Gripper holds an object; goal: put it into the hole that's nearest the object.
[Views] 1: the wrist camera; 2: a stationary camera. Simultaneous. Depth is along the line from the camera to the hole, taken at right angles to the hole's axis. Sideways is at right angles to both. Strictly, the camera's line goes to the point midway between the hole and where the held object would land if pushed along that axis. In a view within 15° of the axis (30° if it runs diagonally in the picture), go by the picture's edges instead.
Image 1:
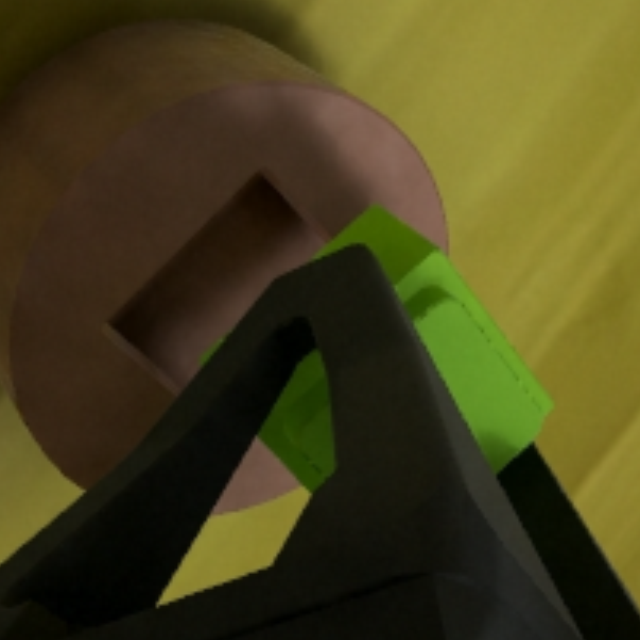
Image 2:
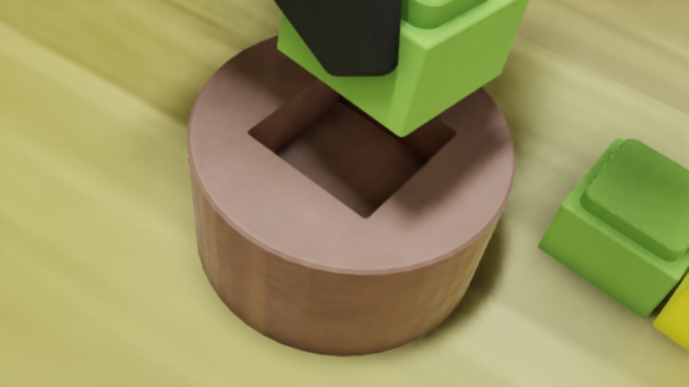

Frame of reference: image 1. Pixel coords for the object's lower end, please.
(351, 355)
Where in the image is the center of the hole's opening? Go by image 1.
(250, 311)
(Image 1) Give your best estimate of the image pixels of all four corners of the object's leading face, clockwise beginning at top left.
(195, 359), (375, 200), (489, 352), (327, 501)
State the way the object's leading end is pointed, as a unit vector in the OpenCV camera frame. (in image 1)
[-0.44, -0.30, 0.85]
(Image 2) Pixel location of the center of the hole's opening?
(354, 132)
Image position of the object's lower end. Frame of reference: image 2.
(391, 61)
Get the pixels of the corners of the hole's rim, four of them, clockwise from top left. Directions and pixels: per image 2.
(245, 132), (344, 59), (458, 132), (365, 219)
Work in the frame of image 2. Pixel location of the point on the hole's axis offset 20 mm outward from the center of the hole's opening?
(365, 65)
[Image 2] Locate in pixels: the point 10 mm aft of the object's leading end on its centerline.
(402, 17)
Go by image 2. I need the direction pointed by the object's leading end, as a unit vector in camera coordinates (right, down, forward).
[-0.16, 0.68, 0.71]
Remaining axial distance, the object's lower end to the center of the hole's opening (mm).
24.6 mm
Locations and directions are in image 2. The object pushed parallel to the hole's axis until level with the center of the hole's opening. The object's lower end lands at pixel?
(374, 145)
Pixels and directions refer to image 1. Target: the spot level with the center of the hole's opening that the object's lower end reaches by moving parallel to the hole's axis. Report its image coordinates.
(274, 284)
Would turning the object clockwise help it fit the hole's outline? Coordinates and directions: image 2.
No.
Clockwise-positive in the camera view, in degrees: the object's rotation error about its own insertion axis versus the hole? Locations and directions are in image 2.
4°
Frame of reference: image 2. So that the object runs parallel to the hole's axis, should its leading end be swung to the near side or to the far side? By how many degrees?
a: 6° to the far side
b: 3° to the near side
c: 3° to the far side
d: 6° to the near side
a
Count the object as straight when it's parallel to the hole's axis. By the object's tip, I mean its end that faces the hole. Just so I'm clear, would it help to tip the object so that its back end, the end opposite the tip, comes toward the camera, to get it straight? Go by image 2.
Yes
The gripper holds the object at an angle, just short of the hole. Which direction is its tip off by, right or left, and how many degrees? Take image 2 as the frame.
Left, 3 degrees
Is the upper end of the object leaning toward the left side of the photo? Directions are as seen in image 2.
No
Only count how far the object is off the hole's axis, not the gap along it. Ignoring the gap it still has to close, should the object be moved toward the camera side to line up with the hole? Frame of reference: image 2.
No
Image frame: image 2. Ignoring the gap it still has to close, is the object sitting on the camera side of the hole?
Yes
